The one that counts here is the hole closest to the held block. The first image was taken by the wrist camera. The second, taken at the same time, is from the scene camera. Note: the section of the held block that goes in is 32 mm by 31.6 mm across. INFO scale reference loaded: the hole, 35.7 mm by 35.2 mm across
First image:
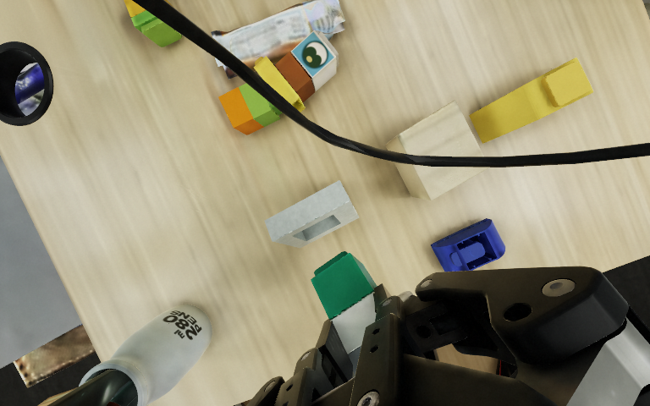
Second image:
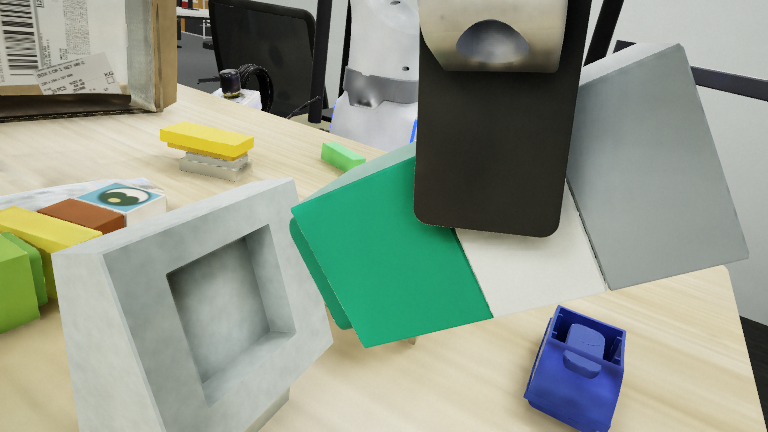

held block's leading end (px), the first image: (335, 265)
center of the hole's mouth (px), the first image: (318, 229)
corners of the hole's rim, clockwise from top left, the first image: (291, 236), (332, 214), (341, 223), (306, 241)
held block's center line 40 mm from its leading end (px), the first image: (365, 319)
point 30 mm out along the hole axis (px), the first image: (333, 263)
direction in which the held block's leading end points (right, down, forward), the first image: [-0.44, -0.69, 0.57]
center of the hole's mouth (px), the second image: (241, 308)
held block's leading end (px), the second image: (339, 254)
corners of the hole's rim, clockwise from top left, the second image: (164, 274), (268, 223), (297, 332), (208, 408)
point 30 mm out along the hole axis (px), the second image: (334, 314)
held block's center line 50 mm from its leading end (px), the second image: (561, 179)
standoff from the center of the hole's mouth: 33.1 mm
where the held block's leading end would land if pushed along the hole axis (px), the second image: (234, 256)
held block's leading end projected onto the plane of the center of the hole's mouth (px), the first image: (316, 224)
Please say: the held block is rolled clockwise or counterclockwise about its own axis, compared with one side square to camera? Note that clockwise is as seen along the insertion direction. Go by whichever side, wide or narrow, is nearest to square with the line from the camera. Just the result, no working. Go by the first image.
counterclockwise
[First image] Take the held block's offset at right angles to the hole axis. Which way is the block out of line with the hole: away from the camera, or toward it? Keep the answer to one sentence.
It is out of line toward the camera.
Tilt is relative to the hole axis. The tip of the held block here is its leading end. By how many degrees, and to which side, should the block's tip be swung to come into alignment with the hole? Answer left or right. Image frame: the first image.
4 degrees, right
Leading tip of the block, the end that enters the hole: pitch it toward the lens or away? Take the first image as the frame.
Toward the lens
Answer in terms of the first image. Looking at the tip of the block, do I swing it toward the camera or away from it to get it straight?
Toward
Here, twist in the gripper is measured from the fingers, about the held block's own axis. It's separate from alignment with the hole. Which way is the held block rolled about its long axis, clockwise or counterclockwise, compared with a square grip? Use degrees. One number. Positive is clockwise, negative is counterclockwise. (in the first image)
-1
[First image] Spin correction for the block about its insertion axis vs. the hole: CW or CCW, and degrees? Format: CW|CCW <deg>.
CW 3
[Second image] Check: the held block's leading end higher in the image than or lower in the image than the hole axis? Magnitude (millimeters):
higher, 13.5 mm
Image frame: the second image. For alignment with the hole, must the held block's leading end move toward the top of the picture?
no
